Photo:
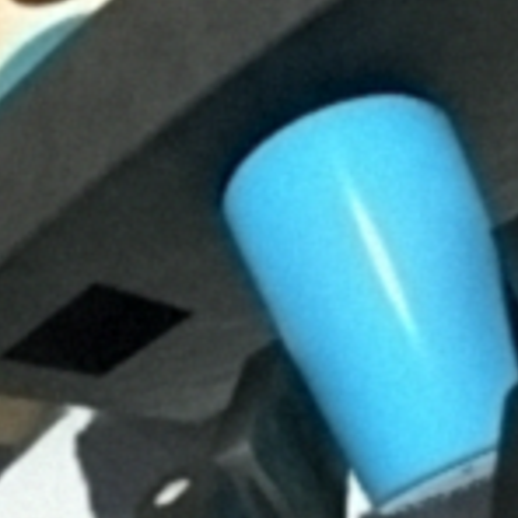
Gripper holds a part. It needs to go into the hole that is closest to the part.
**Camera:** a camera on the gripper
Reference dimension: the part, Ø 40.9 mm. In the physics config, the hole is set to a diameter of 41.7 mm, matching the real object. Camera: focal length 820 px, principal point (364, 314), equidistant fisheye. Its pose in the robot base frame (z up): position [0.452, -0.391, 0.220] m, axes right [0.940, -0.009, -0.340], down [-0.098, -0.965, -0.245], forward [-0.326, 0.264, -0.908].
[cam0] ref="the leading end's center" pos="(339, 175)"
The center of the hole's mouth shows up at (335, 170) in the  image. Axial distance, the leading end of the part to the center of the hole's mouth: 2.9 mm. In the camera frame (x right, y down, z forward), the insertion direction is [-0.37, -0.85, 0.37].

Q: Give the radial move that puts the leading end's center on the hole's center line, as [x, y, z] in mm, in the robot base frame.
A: [-0.6, -0.3, -2.3]
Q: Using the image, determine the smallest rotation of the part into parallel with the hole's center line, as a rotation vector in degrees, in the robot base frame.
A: [-1, 0, 1]
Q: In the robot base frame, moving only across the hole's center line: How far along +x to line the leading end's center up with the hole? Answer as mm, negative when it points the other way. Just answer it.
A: -0.6
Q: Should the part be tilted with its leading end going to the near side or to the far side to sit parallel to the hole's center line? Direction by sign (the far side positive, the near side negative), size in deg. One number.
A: 1
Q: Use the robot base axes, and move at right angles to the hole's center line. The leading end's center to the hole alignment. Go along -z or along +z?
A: -z
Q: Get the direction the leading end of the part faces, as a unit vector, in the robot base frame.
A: [-0.37, 0.93, 0.02]
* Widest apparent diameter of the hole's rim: 243 px
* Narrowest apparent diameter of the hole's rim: 129 px
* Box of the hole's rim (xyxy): [218, 86, 446, 240]
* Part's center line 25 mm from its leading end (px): (396, 304)
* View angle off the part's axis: 60°
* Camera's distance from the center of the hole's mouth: 14.1 cm
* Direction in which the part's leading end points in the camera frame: [-0.36, -0.86, 0.35]
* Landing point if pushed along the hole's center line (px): (333, 162)
